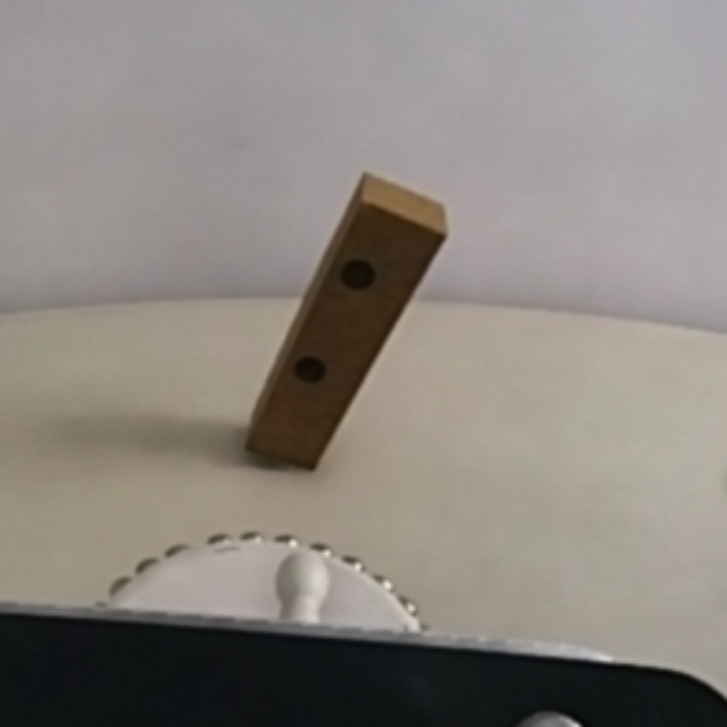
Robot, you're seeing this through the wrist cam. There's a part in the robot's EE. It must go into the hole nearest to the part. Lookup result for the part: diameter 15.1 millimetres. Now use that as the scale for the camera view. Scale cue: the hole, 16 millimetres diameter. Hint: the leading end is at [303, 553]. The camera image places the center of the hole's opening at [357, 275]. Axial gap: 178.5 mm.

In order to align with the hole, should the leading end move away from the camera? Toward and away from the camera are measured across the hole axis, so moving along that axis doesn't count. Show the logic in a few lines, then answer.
Leading end at [303, 553], hole at [357, 275]
Gap along the axis ≈ 178.5 mm
Pushed straight in, it lands at [336, 261]
Its miss has a component of 11.5 px towards the camera
Scale that way ≈ 1.88 px/mm
Offset = 11.5 / 1.88 = 6.1 mm
Answer: yes
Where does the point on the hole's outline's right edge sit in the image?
[375, 276]
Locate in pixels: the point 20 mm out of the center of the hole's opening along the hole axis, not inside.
[356, 296]
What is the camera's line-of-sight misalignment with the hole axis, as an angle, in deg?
29 deg
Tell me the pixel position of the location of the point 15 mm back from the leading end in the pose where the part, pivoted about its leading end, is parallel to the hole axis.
[299, 594]
